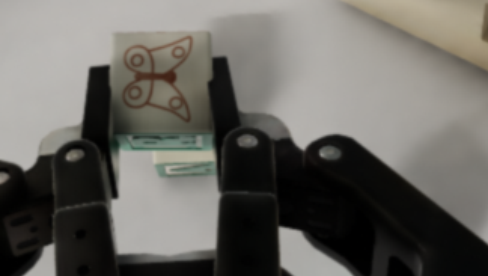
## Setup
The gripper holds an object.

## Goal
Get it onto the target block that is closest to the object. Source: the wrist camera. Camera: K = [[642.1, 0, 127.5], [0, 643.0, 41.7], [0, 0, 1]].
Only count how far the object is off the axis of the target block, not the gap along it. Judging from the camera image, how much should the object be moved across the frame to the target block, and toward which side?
7.0 mm toward the right

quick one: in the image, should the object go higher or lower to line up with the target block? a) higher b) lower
a

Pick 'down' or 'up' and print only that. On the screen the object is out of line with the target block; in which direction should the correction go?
up

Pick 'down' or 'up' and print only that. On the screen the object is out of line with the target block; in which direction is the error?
down

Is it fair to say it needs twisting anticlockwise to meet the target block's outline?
Yes

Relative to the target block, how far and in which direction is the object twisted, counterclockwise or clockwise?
It's twisted 2.2° clockwise.

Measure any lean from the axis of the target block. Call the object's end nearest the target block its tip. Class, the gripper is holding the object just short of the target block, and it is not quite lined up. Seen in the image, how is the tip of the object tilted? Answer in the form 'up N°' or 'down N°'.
up 2.1°

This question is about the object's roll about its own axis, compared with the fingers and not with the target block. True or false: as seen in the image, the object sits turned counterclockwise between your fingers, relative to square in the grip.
False

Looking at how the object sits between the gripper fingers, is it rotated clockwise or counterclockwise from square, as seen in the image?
Clockwise

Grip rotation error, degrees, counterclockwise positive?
-3.9°
